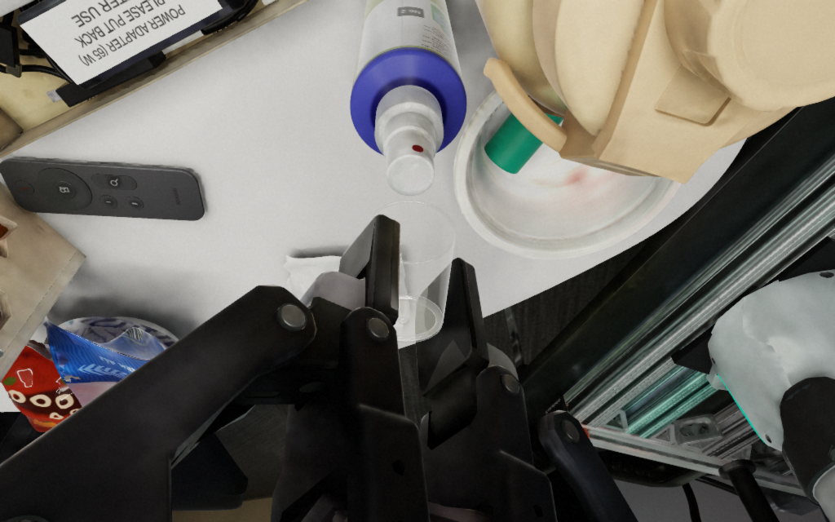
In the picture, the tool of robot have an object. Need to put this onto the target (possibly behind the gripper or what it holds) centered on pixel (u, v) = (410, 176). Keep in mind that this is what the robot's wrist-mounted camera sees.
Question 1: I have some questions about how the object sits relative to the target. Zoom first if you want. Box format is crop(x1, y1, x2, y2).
crop(260, 90, 530, 360)
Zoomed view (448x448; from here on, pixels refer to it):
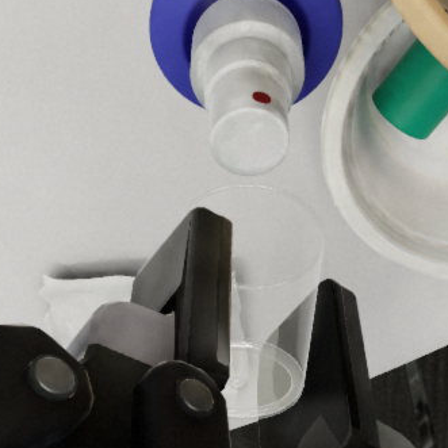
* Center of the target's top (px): (249, 144)
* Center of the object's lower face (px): (250, 237)
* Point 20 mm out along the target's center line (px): (251, 198)
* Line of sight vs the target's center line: 32°
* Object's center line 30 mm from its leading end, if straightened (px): (254, 355)
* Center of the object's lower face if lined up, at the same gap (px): (253, 246)
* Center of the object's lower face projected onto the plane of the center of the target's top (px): (247, 136)
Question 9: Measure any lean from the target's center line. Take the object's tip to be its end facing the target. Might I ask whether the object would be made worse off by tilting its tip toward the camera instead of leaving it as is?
Yes
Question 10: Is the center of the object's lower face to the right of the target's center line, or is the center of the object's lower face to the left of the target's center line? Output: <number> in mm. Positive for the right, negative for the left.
-0.4
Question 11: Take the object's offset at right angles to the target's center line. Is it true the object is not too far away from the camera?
Yes
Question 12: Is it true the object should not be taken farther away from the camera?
No
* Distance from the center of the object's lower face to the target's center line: 2.1 mm
